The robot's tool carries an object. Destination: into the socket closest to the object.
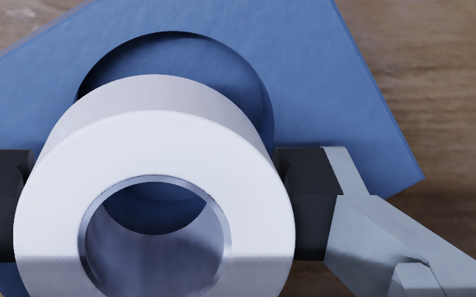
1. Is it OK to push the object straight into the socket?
No. Shift the object 5 mm right and 5 mm closer to the camera. Then slide it straight in.
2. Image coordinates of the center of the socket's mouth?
(171, 132)
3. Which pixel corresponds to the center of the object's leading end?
(154, 184)
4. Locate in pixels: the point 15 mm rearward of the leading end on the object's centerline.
(154, 218)
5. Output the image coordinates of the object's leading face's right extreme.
(269, 176)
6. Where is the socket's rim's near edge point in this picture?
(164, 31)
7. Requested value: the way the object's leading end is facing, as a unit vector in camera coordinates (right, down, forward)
[0.00, -0.25, 0.97]
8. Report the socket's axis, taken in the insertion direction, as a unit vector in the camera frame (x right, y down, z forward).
[-0.01, -0.22, 0.98]
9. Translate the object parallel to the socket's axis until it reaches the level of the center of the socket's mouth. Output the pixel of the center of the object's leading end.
(153, 152)
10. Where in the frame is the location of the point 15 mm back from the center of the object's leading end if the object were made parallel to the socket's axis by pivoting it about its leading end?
(155, 216)
